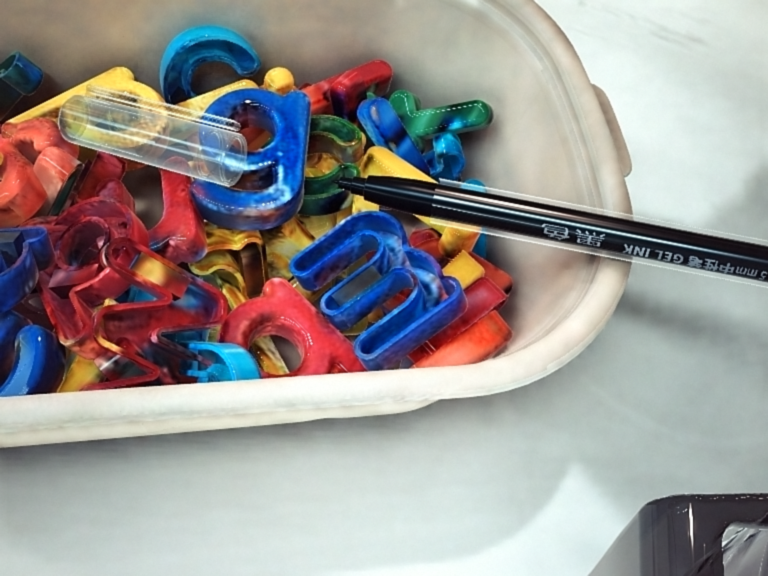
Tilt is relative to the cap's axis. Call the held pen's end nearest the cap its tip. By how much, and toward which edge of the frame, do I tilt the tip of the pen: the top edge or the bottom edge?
4° toward the top edge
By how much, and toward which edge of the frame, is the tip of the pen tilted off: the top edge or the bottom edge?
4° toward the bottom edge
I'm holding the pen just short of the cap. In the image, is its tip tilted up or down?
Down
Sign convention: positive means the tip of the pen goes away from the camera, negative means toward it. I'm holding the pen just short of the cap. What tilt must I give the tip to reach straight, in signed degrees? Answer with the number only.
6
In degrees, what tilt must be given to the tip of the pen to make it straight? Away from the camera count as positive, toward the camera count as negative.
+6°
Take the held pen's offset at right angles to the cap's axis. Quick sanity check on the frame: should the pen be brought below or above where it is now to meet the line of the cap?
Below
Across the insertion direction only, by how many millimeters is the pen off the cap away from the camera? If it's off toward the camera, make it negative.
-2.5 mm
